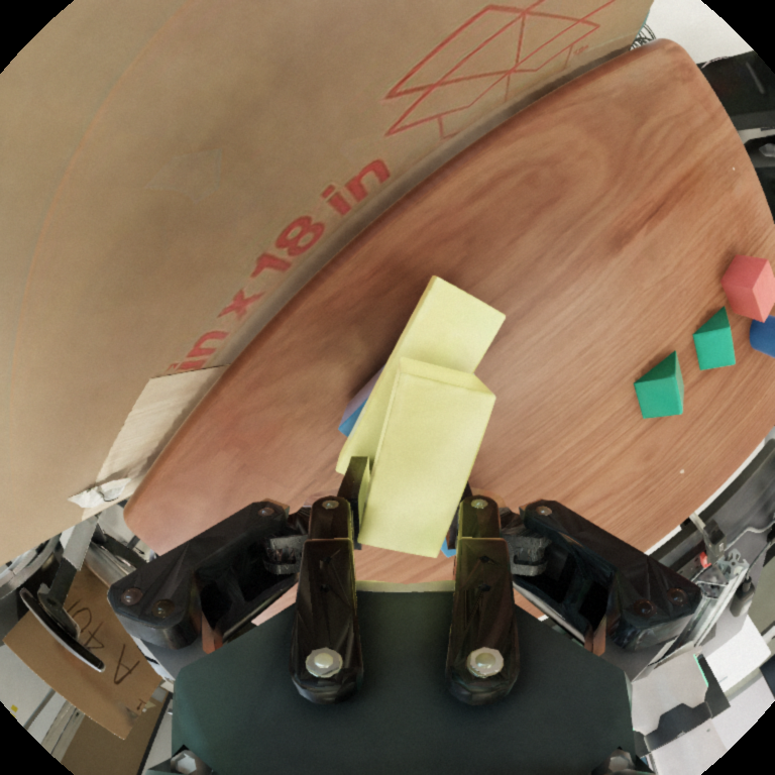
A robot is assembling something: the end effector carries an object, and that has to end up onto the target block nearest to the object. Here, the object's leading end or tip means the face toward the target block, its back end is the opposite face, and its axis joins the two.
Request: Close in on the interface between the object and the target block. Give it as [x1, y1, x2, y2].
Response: [250, 200, 630, 580]
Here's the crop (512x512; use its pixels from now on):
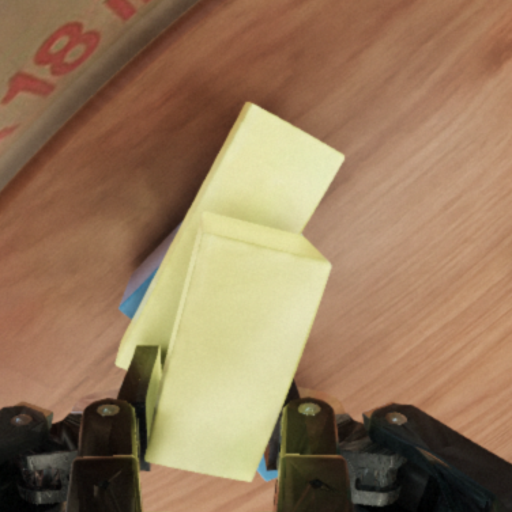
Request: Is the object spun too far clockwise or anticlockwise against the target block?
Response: anticlockwise
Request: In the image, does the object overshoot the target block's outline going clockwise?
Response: No.
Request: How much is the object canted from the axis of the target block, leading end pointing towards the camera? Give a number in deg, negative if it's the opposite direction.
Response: -7.8
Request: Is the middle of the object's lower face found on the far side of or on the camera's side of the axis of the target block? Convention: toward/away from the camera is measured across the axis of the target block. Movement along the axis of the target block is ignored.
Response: far side
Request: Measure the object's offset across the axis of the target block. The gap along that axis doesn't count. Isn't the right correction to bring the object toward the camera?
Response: Yes
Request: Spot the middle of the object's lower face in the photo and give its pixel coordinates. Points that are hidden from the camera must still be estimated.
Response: [225, 325]
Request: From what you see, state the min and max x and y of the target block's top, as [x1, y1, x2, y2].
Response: [112, 101, 348, 400]
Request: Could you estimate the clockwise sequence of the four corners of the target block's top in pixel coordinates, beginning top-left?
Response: [251, 101], [348, 156], [196, 400], [112, 365]
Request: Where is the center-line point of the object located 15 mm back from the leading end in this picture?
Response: [228, 348]
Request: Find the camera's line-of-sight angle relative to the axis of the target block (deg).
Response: 23.7
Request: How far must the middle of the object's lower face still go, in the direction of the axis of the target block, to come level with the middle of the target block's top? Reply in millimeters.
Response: 8 mm
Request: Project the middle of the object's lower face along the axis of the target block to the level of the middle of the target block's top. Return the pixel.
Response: [224, 311]
